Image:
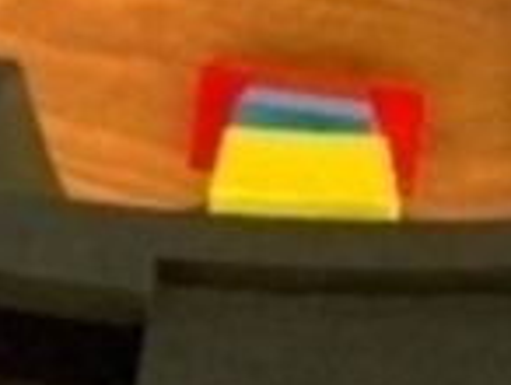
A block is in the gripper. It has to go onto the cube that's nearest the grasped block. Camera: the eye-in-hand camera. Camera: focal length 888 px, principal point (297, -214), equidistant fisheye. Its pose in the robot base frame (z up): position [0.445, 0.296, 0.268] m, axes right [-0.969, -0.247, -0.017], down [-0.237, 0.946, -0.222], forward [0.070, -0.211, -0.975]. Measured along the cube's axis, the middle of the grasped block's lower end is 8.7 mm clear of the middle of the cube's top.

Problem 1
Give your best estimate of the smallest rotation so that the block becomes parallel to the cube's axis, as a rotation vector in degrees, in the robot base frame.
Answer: [11, 3, 0]
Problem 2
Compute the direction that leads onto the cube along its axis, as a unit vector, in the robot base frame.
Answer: [0.00, 0.00, -1.00]
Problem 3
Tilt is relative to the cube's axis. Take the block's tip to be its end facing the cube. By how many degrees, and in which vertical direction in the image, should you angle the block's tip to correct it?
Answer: 12° down
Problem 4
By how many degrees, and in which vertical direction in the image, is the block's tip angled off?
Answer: 12° up
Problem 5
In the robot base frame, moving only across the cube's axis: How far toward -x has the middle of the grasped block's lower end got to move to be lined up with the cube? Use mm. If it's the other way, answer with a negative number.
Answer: -1
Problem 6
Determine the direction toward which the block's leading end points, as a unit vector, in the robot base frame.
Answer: [0.06, -0.20, -0.98]
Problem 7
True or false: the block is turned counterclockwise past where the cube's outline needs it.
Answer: True
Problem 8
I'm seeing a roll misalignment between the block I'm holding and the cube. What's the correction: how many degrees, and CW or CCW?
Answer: 4° CW
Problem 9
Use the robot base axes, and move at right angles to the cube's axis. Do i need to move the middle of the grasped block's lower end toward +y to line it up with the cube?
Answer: No
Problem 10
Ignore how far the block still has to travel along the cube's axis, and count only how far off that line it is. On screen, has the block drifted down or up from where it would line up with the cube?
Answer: Down
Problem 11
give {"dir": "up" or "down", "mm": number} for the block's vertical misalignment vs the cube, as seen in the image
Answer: {"dir": "down", "mm": 2}
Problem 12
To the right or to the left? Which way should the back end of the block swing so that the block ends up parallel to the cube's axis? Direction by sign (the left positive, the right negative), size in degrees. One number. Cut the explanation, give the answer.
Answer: 0
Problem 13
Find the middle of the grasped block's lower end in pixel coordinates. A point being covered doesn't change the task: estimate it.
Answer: (300, 198)
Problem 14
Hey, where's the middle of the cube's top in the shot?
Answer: (296, 180)
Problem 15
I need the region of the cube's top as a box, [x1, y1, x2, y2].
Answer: [215, 100, 379, 255]
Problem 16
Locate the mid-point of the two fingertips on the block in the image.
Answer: (292, 225)
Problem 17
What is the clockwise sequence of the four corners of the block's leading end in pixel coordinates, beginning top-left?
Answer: (223, 124), (387, 134), (373, 265), (217, 256)
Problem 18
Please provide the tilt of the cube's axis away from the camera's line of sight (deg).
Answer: 13°
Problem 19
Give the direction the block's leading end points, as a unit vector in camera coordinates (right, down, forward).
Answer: [0.01, 0.02, 1.00]
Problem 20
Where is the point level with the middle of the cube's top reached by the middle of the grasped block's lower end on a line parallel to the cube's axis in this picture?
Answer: (300, 188)
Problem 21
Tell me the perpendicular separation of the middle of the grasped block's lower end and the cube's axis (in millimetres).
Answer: 2 mm
